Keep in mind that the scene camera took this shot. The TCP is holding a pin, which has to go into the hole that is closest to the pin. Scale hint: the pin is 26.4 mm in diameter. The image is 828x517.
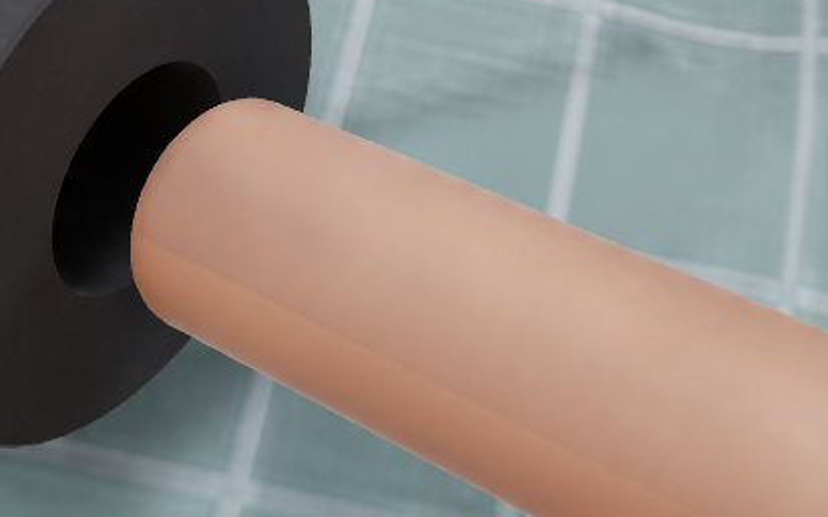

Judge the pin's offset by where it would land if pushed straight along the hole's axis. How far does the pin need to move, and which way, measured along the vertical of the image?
1 mm toward the bottom

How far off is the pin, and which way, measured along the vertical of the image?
1 mm toward the top

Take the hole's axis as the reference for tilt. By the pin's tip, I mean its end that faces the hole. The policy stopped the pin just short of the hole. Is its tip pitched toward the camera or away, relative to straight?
Its tip is pitched away from the camera.

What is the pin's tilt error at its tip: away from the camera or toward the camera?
The tip is off by 8° away from the camera.

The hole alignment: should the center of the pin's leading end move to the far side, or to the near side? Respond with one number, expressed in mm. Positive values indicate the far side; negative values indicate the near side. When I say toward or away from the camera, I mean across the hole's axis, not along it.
0

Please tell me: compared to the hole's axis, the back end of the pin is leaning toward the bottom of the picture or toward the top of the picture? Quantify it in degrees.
up, 1°

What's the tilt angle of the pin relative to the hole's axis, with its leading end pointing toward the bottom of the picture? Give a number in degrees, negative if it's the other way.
1

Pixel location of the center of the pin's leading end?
(204, 203)

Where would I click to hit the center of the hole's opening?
(142, 179)

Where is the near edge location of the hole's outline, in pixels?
(78, 147)

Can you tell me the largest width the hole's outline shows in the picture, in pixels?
258 px

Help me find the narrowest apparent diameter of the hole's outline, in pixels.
133 px

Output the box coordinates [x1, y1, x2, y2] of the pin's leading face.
[120, 96, 280, 309]

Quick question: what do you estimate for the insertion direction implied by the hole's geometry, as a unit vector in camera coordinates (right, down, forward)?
[-0.85, -0.35, 0.38]

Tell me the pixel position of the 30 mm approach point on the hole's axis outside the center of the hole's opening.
(364, 290)

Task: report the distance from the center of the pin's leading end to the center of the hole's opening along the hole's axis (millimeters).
8 mm

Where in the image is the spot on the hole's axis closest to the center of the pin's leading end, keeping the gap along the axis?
(200, 208)

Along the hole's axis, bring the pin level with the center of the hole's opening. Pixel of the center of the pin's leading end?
(146, 174)

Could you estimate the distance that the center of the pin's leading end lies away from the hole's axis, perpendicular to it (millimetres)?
1 mm
